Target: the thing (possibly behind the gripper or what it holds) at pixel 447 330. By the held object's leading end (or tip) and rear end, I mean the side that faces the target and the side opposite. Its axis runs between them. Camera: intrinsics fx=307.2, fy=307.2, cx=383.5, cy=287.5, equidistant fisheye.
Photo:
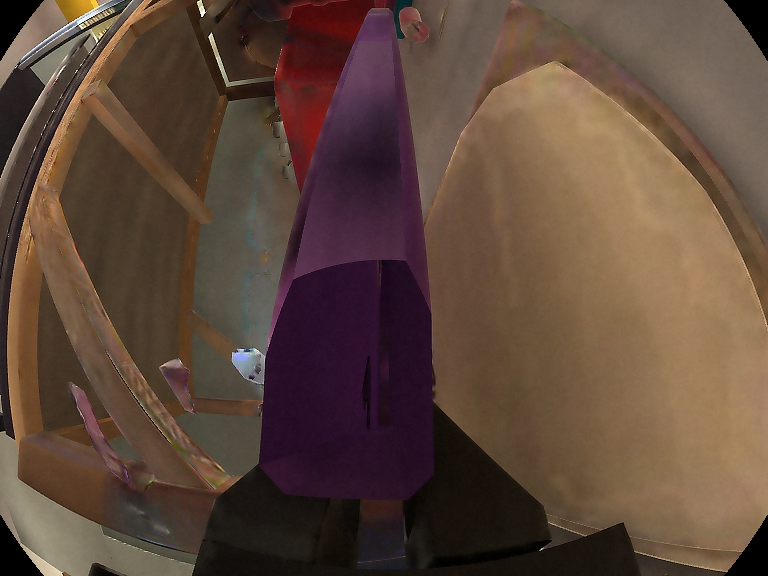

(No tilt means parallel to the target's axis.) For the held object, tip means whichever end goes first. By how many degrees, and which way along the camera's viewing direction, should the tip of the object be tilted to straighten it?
8° away from the camera
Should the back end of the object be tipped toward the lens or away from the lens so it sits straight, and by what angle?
Toward the lens, 8°
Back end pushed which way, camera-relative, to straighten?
Toward the camera.
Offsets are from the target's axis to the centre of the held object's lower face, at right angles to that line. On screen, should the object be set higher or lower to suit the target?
lower
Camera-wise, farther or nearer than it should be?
Farther
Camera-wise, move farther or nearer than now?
Nearer
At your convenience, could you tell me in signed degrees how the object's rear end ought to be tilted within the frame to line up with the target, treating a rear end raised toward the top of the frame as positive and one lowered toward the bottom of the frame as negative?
-2°
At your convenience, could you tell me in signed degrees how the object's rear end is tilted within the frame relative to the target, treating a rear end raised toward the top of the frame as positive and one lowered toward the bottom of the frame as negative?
+2°
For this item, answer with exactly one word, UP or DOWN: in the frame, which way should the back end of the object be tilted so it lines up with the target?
DOWN
